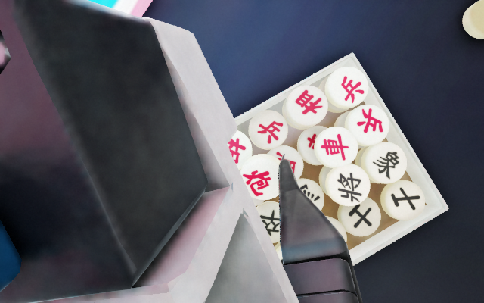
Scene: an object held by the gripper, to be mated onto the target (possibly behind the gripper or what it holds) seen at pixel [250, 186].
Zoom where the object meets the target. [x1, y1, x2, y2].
[230, 110, 330, 210]
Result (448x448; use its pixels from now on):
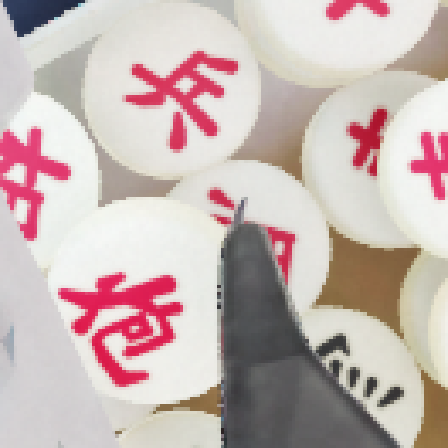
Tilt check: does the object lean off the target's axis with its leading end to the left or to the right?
Right
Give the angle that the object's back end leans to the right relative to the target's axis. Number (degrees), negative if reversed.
-9.3
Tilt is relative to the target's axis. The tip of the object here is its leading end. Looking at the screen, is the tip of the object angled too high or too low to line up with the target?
Too high
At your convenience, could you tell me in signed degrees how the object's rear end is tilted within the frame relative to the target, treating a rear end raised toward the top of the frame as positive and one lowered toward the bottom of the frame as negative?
-24.9°
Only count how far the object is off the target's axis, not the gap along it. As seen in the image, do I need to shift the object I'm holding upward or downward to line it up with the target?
downward
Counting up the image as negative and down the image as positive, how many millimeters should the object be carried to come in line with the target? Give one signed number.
+8.3 mm
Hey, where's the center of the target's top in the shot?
[92, 343]
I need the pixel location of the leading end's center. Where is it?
[152, 286]
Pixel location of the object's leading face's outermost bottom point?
[157, 375]
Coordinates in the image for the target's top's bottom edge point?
[93, 434]
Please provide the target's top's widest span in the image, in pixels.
179
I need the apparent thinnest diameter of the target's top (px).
176
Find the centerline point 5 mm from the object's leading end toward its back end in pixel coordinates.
[148, 302]
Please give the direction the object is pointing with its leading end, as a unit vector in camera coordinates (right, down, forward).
[0.17, -0.35, 0.92]
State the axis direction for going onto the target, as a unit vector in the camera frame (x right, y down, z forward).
[0.01, 0.08, 1.00]
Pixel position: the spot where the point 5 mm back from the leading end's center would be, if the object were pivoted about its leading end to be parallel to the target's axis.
[155, 286]
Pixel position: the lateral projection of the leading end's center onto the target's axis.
[96, 349]
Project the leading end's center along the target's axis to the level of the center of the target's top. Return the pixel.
[143, 287]
